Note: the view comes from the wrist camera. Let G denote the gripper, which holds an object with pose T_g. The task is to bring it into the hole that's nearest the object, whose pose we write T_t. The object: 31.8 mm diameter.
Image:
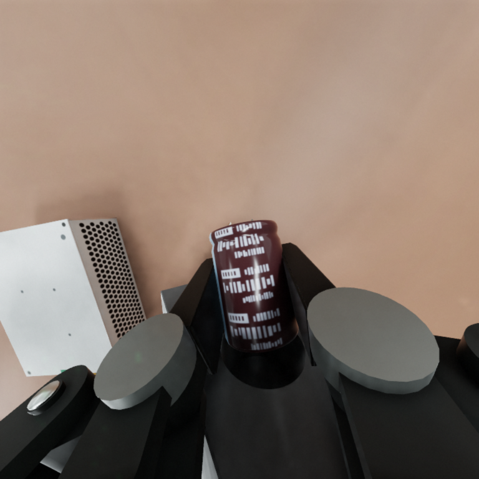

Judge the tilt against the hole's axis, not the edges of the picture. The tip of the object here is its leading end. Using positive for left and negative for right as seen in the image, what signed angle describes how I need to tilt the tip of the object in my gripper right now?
12°
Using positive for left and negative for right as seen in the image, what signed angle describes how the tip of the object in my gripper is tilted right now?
-12°
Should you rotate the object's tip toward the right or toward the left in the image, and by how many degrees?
Toward the left, 12°
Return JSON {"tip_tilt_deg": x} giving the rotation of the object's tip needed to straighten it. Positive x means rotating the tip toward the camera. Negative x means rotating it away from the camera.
{"tip_tilt_deg": -15}
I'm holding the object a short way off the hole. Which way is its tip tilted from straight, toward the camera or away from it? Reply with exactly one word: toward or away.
toward
